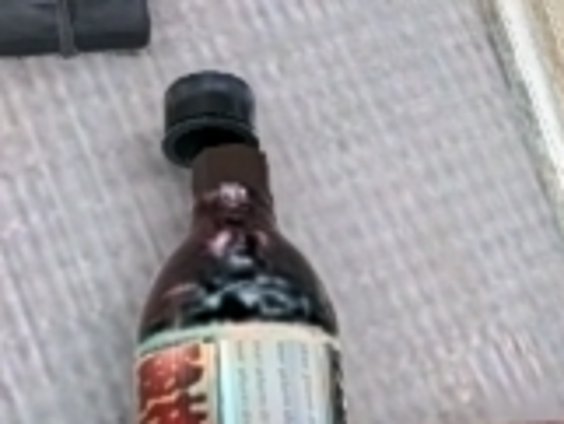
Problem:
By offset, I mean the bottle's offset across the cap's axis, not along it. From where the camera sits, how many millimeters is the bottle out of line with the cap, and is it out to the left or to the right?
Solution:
6.0 mm, to the right

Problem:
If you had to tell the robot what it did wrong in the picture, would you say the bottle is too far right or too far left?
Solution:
I'd say it's too far right.
